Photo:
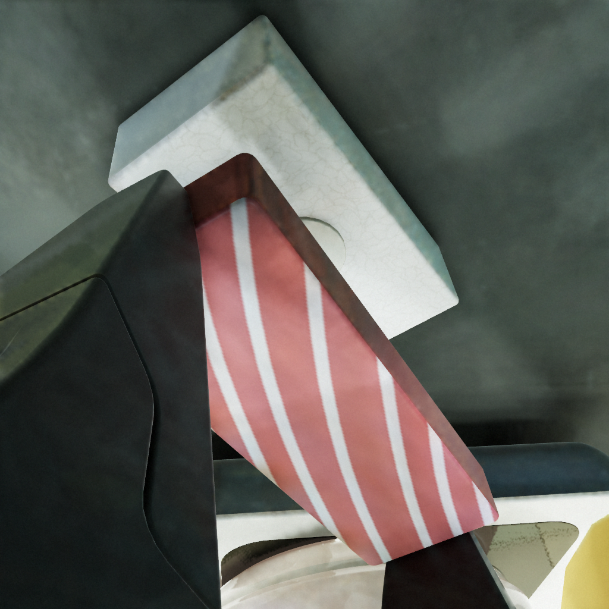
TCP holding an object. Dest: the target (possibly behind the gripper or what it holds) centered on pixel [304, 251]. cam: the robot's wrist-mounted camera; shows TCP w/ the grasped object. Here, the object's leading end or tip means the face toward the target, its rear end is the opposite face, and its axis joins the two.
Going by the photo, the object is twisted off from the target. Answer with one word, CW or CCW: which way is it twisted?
CW

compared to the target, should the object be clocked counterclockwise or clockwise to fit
counterclockwise

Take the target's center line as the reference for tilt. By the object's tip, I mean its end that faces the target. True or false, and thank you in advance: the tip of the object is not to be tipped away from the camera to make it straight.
True

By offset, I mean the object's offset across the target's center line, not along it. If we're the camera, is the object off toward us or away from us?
toward us

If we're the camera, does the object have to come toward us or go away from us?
away from us

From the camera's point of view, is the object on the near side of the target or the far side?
The near side.
